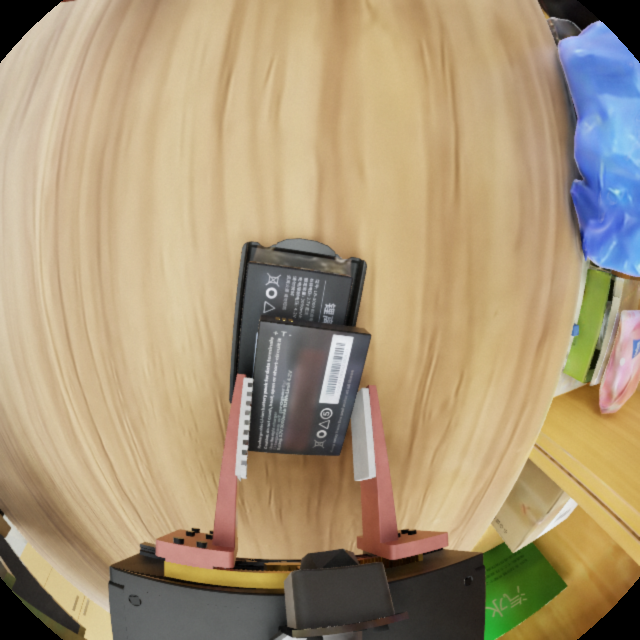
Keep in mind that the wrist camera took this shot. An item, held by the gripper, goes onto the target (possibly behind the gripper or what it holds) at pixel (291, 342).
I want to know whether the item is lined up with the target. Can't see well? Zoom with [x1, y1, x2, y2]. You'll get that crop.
[120, 270, 450, 600]
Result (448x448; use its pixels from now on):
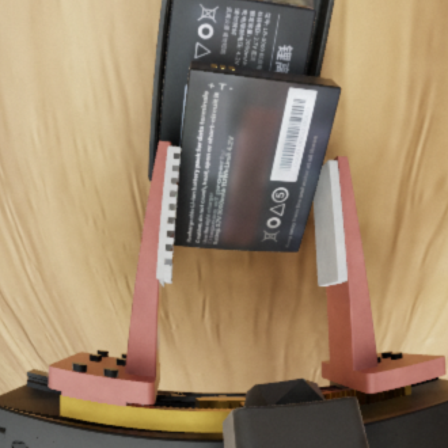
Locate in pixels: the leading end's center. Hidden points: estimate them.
[247, 161]
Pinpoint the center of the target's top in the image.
[232, 98]
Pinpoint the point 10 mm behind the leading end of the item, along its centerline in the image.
[250, 175]
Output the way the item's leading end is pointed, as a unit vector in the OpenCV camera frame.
[-0.16, -0.26, 0.95]
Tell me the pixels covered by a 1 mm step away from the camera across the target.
2.7
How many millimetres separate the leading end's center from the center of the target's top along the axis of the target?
4.4 mm
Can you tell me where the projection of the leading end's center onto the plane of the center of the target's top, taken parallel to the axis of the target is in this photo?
[246, 155]
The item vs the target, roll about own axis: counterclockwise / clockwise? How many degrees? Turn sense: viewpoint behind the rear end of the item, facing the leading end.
Clockwise, 1°
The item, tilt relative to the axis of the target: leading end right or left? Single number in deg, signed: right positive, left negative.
0
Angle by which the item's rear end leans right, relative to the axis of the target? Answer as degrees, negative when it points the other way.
0
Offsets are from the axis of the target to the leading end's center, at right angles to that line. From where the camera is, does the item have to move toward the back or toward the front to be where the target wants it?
front
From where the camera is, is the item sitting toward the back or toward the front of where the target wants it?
back
